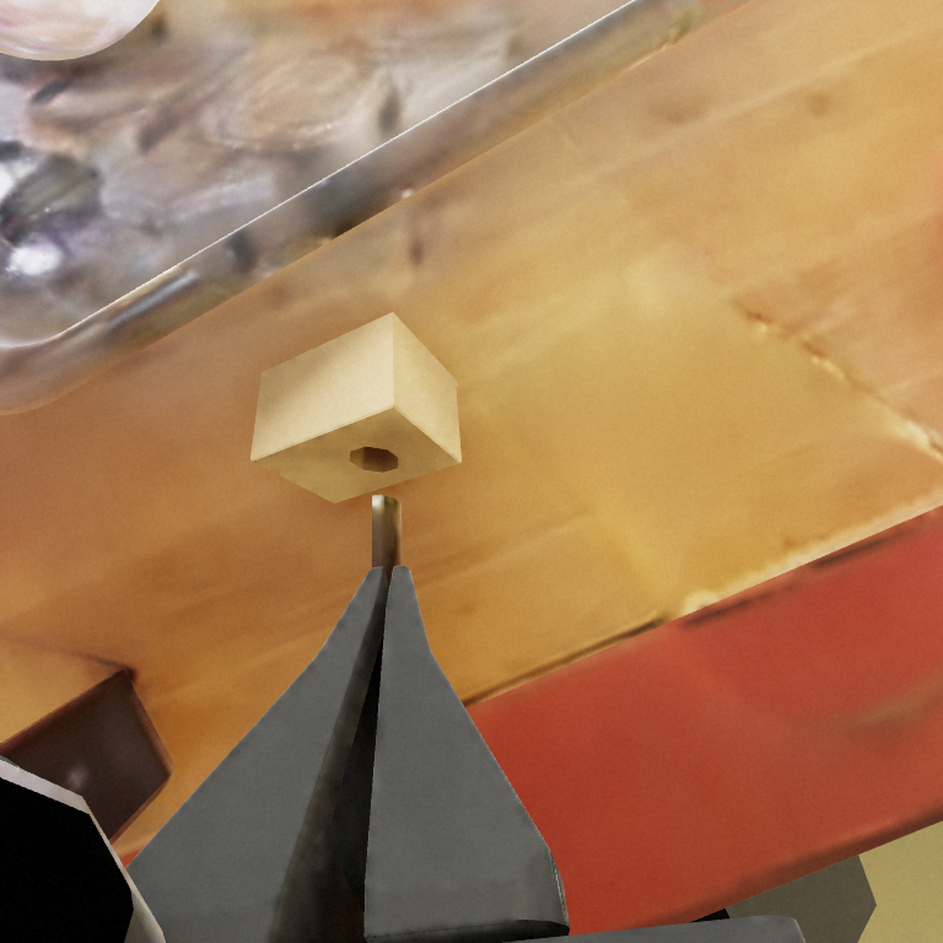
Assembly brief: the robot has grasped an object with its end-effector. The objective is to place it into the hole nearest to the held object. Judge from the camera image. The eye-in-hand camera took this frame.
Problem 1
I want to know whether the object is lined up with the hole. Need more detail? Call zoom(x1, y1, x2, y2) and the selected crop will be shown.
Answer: zoom(260, 410, 500, 650)
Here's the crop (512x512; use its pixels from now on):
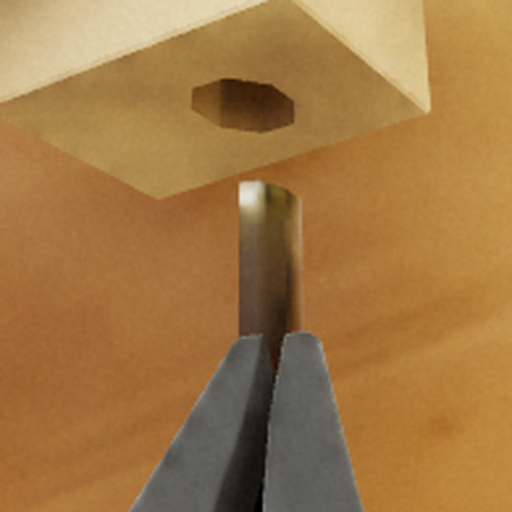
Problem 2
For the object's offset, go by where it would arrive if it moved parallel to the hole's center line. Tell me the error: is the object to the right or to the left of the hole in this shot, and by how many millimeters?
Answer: To the right, 3.2 millimeters
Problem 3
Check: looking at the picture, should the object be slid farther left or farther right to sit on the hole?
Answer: Farther left
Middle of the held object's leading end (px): [270, 192]
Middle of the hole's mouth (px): [244, 106]
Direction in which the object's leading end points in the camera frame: [-0.08, -0.87, 0.49]
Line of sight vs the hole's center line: 61°
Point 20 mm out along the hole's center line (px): [243, 251]
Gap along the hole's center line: 12.3 mm
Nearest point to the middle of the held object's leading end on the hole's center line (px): [244, 193]
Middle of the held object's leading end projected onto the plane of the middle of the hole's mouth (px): [270, 105]
